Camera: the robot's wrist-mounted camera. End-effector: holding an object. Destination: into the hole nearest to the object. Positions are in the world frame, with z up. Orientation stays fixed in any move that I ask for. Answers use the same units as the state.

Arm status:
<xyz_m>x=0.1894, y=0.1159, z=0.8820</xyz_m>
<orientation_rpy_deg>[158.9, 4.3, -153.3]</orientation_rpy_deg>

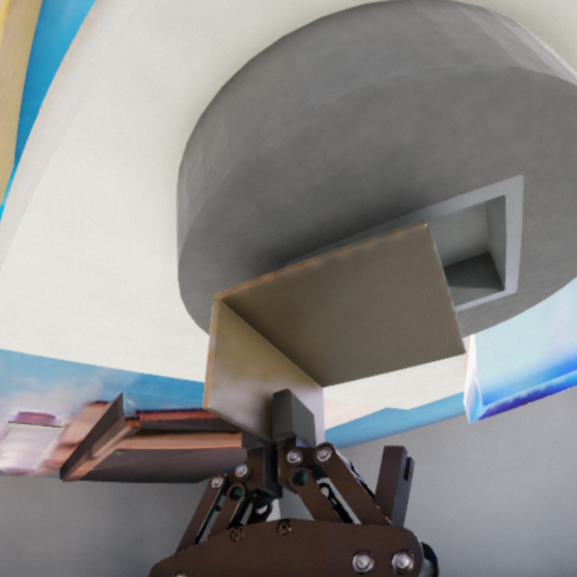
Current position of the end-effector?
x=0.1894, y=0.1159, z=0.8820
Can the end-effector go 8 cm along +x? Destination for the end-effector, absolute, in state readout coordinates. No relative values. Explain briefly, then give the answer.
Now at x=0.1894, y=0.1159, z=0.8820
Move by x=0.0800, y=0.0000, z=0.0000
x: 0.1894 + 0.0800 = 0.2694
y: 0.1159 + 0.0000 = 0.1159
z: 0.8820 + 0.0000 = 0.8820
=> x=0.2694, y=0.1159, z=0.8820
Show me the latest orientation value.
[158.9, 4.3, -153.3]
